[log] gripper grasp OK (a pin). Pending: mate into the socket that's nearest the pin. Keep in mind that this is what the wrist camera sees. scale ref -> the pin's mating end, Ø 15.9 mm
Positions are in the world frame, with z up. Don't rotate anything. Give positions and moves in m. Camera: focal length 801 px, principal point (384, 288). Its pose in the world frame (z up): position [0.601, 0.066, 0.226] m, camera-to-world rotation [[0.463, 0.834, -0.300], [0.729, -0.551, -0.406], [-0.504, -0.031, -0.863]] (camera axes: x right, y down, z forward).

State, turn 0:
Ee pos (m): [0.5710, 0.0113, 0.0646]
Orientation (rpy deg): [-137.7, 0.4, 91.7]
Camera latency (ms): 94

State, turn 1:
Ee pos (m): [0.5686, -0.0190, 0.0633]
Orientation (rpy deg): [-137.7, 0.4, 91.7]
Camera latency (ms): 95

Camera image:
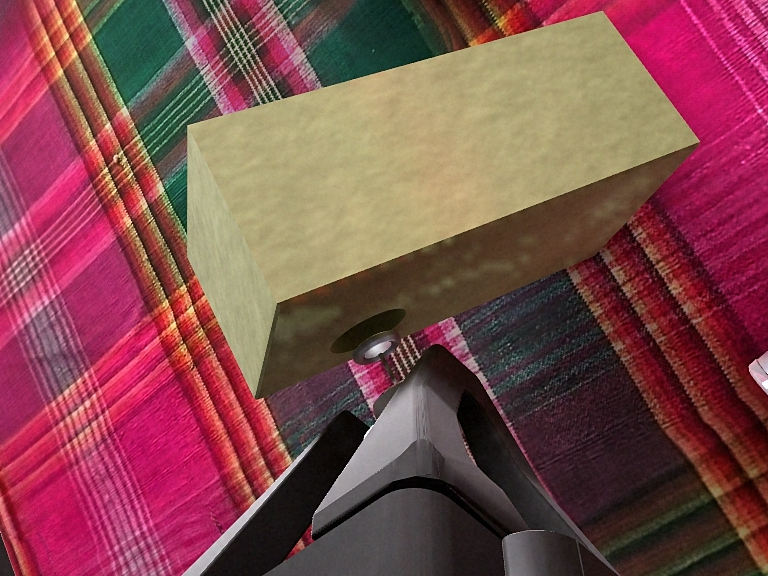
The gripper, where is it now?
[0.5686, -0.0190, 0.0633]
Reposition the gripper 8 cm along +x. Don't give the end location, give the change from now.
[0.0800, 0.0000, 0.0000]
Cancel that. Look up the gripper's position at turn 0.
[0.5710, 0.0113, 0.0646]
